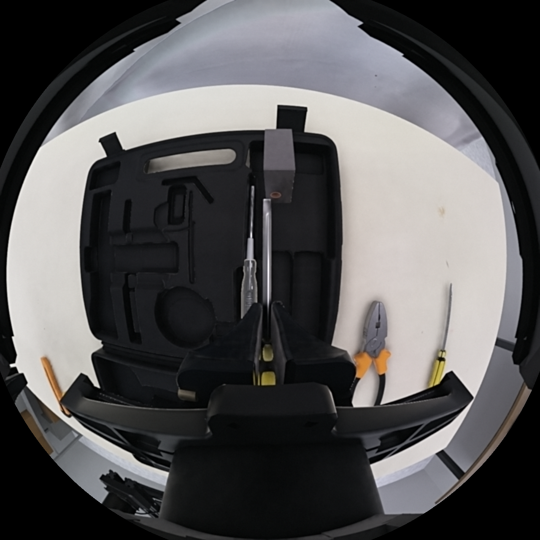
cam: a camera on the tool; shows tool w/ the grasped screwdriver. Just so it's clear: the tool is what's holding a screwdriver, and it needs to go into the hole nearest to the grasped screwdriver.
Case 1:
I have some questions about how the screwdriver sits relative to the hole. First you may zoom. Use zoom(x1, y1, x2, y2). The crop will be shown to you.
zoom(210, 170, 310, 270)
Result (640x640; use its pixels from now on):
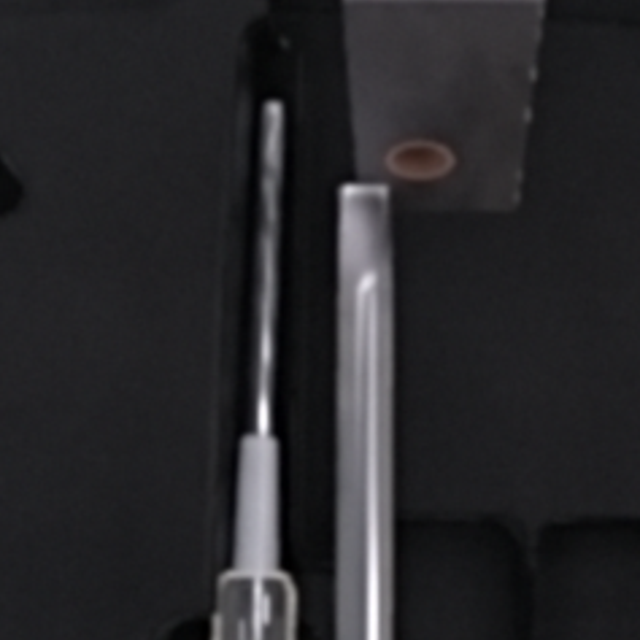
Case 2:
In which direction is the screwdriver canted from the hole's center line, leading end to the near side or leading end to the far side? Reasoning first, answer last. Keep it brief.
If it were straight, the screwdriver would be seen about 58° from end-on
It's seen about 68° from end-on
Its rear end leans 68 - 58 = 10° to the far side, so its leading end points to the near side
Answer: Near side
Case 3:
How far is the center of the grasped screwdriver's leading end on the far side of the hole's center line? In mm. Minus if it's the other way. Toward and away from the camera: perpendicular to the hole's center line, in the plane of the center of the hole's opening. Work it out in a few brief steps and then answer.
Leading end at (365, 188), hole at (420, 160)
Gap along the axis ≈ 0.5 mm
Pushed straight in, it lands at (365, 184)
Its miss has a component of 24.4 px to the far side
Scale that way ≈ 5.32 px/mm
Offset = 24.4 / 5.32 = 4.6 mm
Answer: +4.6
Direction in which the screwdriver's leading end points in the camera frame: [0.00, -1.00, 0.03]
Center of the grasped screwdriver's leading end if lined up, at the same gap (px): (420, 164)
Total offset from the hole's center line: 7.1 mm
